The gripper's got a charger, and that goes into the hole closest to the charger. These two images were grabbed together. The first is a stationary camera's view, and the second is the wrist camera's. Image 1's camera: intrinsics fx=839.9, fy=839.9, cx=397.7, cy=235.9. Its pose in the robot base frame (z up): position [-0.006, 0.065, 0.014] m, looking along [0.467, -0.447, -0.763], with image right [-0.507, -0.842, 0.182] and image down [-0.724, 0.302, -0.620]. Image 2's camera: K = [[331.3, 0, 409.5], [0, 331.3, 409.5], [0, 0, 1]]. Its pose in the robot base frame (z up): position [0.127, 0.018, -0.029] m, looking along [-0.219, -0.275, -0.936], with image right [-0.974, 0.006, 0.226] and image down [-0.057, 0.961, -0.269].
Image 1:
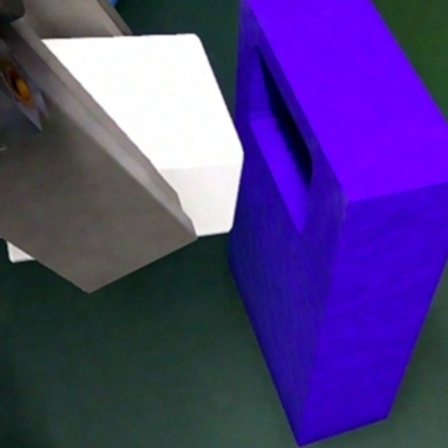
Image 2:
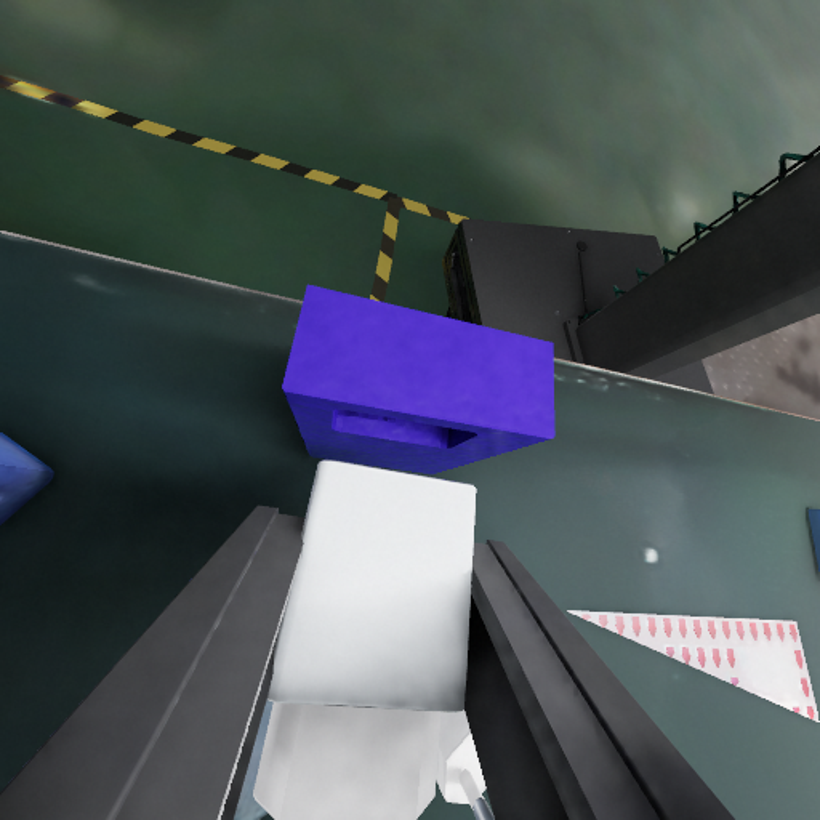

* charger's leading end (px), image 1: [214, 132]
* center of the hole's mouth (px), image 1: [277, 139]
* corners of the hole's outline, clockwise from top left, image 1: [253, 38], [314, 160], [301, 240], [248, 121]
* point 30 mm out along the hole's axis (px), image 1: [139, 163]
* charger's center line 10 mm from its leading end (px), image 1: [166, 136]
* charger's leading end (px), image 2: [393, 479]
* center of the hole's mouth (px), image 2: [400, 431]
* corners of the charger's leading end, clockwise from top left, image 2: [318, 456], [480, 485], [446, 496], [320, 475]
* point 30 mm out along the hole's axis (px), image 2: [385, 544]
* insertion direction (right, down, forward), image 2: [0.11, -0.95, 0.30]
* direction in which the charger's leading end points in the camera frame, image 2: [0.13, -0.92, 0.38]
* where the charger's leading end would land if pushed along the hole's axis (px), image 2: [399, 427]
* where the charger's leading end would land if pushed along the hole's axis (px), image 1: [277, 121]

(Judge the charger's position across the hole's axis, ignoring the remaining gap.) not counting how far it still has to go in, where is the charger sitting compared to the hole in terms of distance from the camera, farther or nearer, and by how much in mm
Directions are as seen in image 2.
nearer, 4.5 mm

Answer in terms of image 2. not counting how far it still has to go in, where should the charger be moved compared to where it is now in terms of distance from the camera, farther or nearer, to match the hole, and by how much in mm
farther, 4.5 mm

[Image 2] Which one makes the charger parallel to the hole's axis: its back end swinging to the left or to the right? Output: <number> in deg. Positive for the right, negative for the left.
1

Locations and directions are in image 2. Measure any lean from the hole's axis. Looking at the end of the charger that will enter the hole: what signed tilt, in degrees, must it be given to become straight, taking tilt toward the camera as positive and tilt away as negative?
5°

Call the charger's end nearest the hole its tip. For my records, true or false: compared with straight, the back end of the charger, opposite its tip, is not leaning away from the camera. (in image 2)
True

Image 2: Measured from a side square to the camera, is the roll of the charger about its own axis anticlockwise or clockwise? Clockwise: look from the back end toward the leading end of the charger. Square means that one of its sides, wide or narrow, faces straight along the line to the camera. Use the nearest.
clockwise
